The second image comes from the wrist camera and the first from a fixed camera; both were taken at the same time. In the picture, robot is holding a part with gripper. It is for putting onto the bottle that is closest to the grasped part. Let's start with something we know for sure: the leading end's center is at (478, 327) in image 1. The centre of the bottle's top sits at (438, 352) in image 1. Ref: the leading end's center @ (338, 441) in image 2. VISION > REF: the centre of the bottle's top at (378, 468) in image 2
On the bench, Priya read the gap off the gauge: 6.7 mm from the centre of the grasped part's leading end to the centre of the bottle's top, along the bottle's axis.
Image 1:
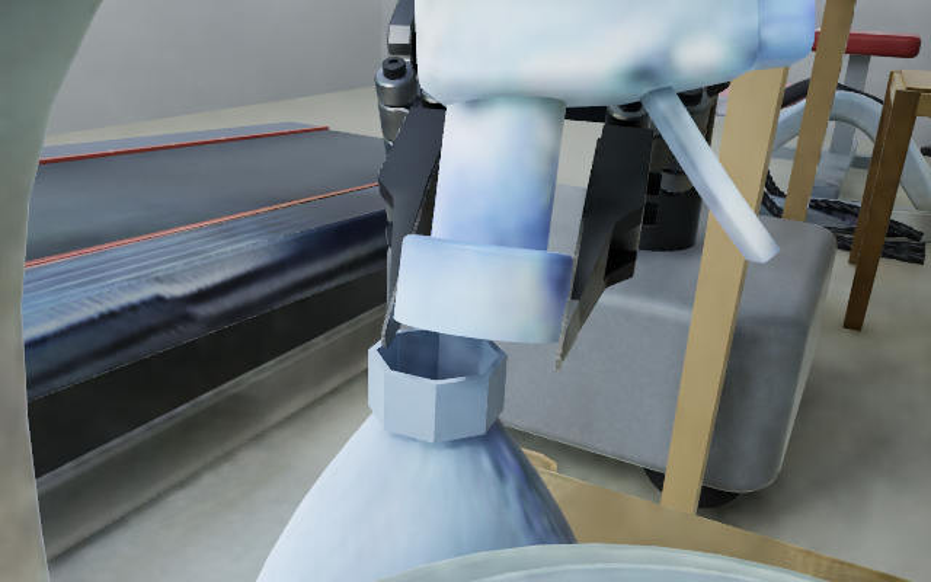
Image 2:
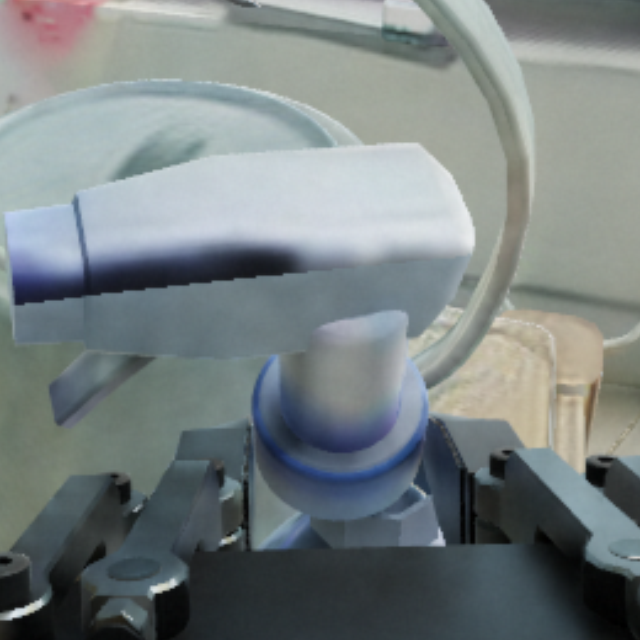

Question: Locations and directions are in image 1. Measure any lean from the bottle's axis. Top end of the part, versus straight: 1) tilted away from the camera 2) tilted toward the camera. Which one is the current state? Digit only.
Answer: 1
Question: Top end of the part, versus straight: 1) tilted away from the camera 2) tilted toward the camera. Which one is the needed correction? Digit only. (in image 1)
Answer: 2
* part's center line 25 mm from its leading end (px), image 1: (495, 196)
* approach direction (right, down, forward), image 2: [-0.02, 0.84, 0.55]
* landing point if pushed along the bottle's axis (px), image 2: (337, 467)
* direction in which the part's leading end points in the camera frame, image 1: [-0.12, 0.99, 0.07]
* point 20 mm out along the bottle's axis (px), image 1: (441, 255)
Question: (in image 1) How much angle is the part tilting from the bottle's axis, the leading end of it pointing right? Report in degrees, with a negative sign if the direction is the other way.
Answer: -5
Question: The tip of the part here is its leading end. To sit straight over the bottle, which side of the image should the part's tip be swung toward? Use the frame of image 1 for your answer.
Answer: Right
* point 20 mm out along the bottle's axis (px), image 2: (383, 390)
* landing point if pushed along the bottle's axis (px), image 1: (476, 359)
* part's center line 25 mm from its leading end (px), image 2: (342, 372)
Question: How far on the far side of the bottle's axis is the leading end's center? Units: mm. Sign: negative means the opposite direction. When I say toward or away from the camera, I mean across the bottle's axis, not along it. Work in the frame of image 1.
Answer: -2.5
